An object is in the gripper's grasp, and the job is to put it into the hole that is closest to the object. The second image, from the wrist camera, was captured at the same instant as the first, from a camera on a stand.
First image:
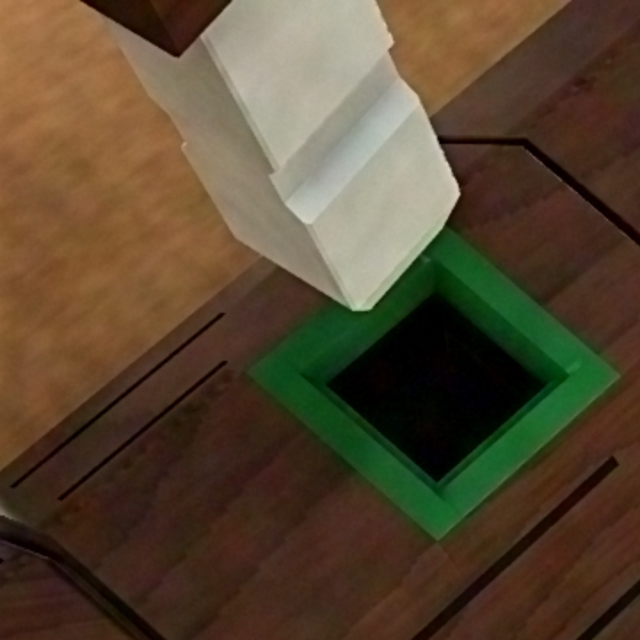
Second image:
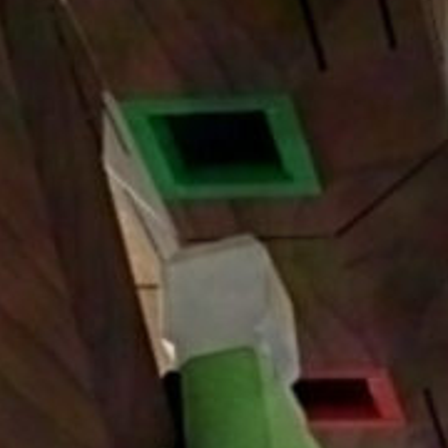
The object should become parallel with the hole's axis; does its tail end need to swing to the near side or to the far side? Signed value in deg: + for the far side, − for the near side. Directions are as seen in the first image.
-4
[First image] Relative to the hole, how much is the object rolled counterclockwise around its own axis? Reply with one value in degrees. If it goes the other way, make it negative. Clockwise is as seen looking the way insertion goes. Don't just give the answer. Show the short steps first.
Across its leading end, its midline runs from (318, 292) to (406, 194)
Matched to the hole, that would run from (314, 290) to (410, 196)
So it's rolled about 5° counterclockwise
Final answer: 5
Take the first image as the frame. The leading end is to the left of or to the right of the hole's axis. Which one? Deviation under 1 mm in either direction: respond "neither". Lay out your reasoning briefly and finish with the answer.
Leading end at (362, 243), hole at (434, 374)
Gap along the axis ≈ 18.3 mm
Pushed straight in, it lands at (378, 373)
Its miss has a component of 55.9 px left
Scale that way ≈ 12.66 px/mm
Offset = 55.9 / 12.66 = 4.4 mm
Final answer: Left
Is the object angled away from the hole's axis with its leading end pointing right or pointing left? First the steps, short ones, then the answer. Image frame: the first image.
Leading end at (362, 243)
20 mm back along its center line: (265, 58)
If it were straight, that would be at (341, 67)
The difference has a component of 75.0 px left
At about 15.75 px/mm, that's 75.0 / 15.75 = 4.8 mm
Its tail end leans asin(4.8 / 20) = 14° that way, so its leading end points right
Final answer: Right
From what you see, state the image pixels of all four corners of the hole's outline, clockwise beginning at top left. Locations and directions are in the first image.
(307, 372), (433, 267), (559, 376), (436, 485)
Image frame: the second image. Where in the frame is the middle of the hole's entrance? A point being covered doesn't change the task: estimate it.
(221, 148)
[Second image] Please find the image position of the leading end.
(224, 264)
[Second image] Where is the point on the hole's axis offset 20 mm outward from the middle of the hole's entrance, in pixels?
(201, 290)
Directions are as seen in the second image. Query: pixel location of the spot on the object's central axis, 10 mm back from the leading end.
(229, 332)
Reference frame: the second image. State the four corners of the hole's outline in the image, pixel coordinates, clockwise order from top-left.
(150, 117), (266, 113), (289, 178), (179, 182)
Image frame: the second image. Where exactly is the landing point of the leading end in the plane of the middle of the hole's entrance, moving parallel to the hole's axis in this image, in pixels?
(241, 133)
